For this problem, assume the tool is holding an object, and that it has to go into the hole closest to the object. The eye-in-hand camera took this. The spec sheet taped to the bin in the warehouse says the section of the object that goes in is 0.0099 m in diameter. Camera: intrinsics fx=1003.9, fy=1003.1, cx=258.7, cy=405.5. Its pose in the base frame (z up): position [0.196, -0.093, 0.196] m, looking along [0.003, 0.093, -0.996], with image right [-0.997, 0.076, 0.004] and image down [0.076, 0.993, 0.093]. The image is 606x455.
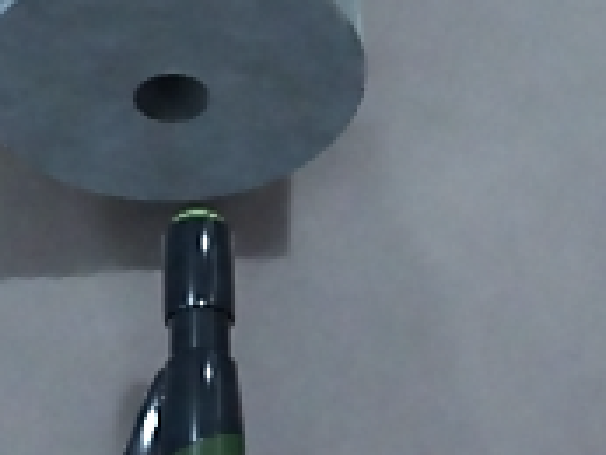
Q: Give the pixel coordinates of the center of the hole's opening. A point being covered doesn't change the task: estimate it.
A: [172, 98]

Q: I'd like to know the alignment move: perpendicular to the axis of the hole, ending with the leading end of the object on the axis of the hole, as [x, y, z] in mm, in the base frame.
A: [2.5, -1.0, 2.1]

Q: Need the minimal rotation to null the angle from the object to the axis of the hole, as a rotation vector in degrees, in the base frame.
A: [-4, -1, 1]

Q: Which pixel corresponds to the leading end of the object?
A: [197, 223]

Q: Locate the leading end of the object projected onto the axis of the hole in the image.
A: [178, 216]

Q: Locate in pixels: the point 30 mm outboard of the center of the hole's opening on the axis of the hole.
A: [181, 284]

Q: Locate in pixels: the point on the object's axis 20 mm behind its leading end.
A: [200, 349]

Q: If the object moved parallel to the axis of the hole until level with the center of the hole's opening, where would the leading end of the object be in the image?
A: [191, 107]

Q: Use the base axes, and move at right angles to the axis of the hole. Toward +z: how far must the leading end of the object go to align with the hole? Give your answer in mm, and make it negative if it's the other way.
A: 2

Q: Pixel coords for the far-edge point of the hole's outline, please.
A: [173, 122]

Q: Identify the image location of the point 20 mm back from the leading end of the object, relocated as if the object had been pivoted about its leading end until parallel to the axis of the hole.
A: [205, 354]

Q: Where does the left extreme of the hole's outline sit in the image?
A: [133, 100]

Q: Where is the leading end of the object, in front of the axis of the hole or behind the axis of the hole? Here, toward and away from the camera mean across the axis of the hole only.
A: Behind
